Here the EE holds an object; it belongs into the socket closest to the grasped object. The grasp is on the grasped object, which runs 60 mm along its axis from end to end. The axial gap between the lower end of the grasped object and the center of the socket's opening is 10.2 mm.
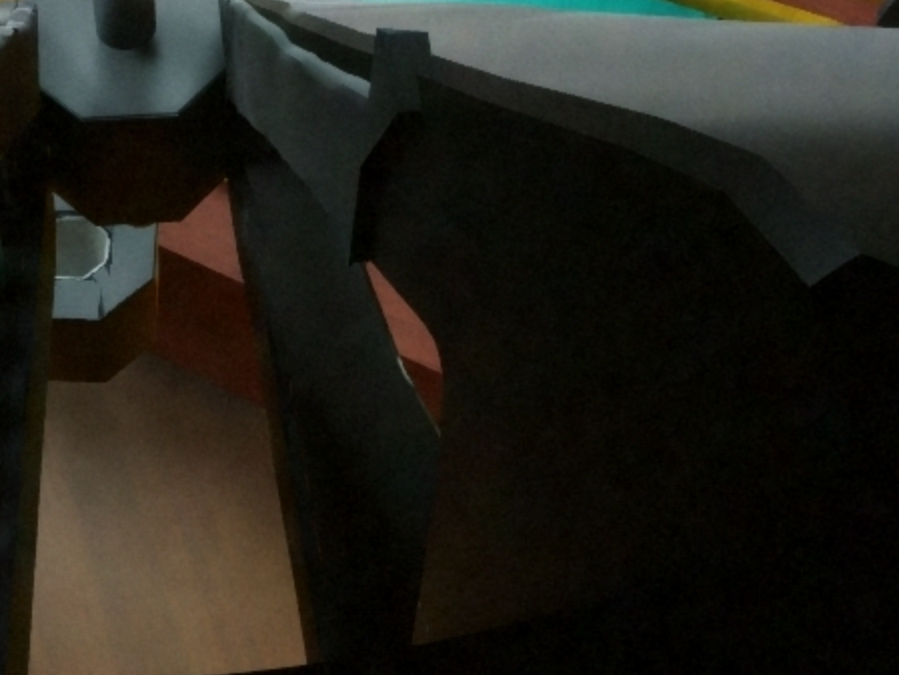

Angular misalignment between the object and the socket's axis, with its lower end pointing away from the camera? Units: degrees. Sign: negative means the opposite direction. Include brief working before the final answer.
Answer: If it were straight, the object would be seen about 35° from end-on
It's seen about 31° from end-on
Its upper end leans 35 - 31 = 4° toward the camera, so its lower end points away from the camera
So: +4

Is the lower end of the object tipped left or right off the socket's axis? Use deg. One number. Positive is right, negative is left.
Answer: +1

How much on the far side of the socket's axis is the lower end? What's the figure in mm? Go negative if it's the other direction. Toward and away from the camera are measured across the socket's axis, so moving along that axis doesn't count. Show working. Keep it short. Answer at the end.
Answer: Lower end at (140, 209), socket at (72, 245)
Gap along the axis ≈ 10.2 mm
Pushed straight in, it lands at (142, 259)
Its miss has a component of 22.0 px toward the camera
Scale that way ≈ 7.22 px/mm
Offset = 22.0 / 7.22 = 3.0 mm
So: -3.0

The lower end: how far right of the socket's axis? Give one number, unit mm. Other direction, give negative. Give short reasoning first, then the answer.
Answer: Lower end at (140, 209), socket at (72, 245)
Gap along the axis ≈ 10.2 mm
Pushed straight in, it lands at (142, 259)
Its miss has a component of 69.2 px right
Scale that way ≈ 8.57 px/mm
Offset = 69.2 / 8.57 = 8.1 mm
So: +8.1
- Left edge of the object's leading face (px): (114, 212)
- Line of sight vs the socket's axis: 33 degrees
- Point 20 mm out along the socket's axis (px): (56, 138)
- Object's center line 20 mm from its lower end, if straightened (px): (135, 85)
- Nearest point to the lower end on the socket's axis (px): (64, 194)
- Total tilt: 5 degrees
